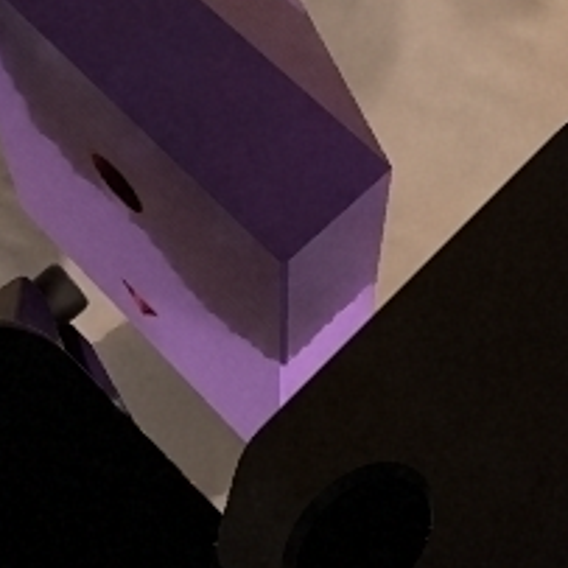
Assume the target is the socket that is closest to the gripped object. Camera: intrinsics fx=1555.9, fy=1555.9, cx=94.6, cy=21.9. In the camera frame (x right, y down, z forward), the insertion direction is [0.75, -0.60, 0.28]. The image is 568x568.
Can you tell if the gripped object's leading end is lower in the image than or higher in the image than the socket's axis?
lower

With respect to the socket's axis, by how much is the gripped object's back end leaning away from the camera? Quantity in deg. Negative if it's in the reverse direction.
12

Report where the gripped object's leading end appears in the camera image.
[73, 281]

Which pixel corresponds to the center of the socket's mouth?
[116, 183]

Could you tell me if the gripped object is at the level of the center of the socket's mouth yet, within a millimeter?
no

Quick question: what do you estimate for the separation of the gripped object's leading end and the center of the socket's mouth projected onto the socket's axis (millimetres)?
12.3 mm

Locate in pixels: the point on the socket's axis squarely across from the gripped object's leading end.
[40, 247]
